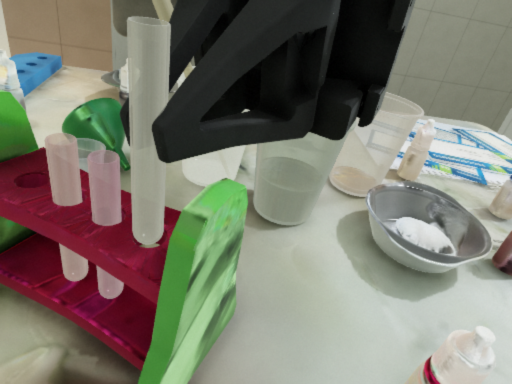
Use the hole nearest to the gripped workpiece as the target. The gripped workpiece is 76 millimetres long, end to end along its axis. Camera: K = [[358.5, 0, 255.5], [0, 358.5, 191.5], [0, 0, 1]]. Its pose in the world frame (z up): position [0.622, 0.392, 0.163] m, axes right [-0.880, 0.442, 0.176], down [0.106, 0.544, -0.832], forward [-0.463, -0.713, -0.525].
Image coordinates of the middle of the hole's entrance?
(150, 235)
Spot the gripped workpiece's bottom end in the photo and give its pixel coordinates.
(148, 240)
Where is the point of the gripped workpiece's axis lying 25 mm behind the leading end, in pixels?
(148, 184)
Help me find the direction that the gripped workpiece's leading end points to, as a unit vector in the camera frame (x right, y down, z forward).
[-0.17, 0.83, 0.54]
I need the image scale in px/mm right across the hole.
2.7
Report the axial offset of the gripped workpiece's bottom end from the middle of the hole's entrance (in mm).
2.4
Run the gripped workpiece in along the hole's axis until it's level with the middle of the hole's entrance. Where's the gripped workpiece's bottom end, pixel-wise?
(148, 245)
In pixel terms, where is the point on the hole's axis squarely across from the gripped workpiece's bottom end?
(150, 231)
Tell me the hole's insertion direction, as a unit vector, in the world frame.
[0.00, 0.00, -1.00]
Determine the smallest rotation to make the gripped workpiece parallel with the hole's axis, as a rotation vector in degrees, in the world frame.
[0, -1, 0]
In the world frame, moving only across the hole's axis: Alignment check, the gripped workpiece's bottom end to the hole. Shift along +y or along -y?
-y
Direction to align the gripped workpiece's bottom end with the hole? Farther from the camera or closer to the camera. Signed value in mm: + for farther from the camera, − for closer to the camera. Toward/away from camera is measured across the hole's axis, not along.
5.6
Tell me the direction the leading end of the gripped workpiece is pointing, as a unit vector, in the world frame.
[-0.02, -0.01, -1.00]
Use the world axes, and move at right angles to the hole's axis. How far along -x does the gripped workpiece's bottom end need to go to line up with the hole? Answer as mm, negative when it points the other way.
1.9
